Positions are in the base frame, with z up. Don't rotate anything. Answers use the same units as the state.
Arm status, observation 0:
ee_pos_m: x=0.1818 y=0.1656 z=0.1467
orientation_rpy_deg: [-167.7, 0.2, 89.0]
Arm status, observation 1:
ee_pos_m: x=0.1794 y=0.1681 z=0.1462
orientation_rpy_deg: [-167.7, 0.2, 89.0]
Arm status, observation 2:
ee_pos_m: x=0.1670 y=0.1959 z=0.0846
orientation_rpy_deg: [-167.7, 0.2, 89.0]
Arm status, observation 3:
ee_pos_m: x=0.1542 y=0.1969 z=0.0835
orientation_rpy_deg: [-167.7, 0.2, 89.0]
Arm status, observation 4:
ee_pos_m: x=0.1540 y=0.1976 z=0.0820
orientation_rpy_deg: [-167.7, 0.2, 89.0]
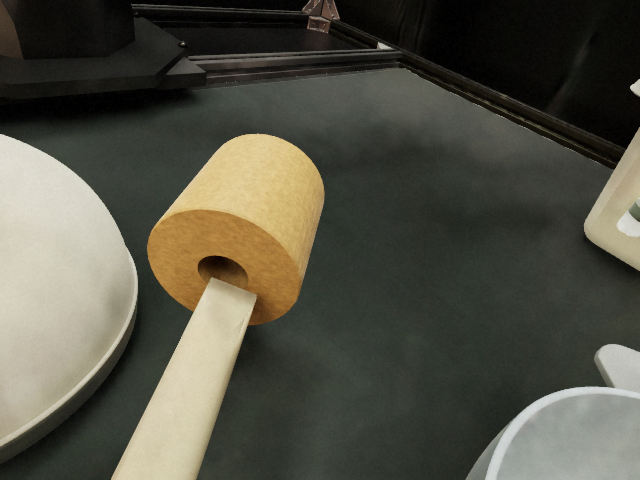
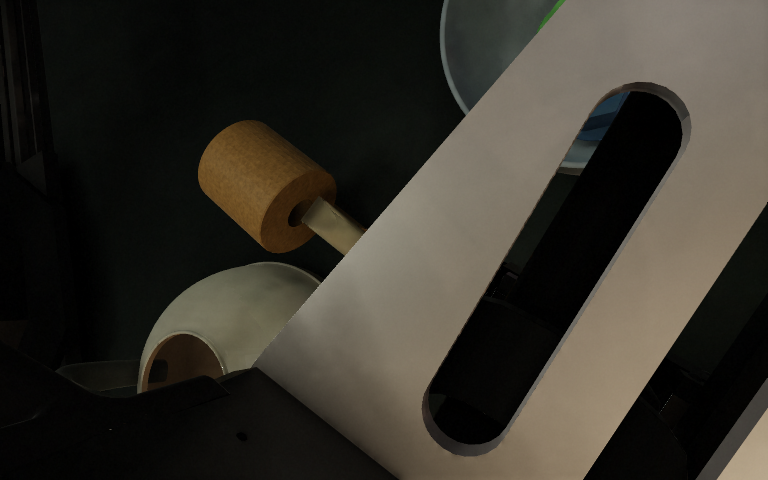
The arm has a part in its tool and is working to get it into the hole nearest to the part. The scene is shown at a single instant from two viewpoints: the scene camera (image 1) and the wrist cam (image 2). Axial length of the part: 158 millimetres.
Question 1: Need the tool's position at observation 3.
x=0.1542 y=0.1969 z=0.0835

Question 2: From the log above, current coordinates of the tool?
x=0.1540 y=0.1976 z=0.0820
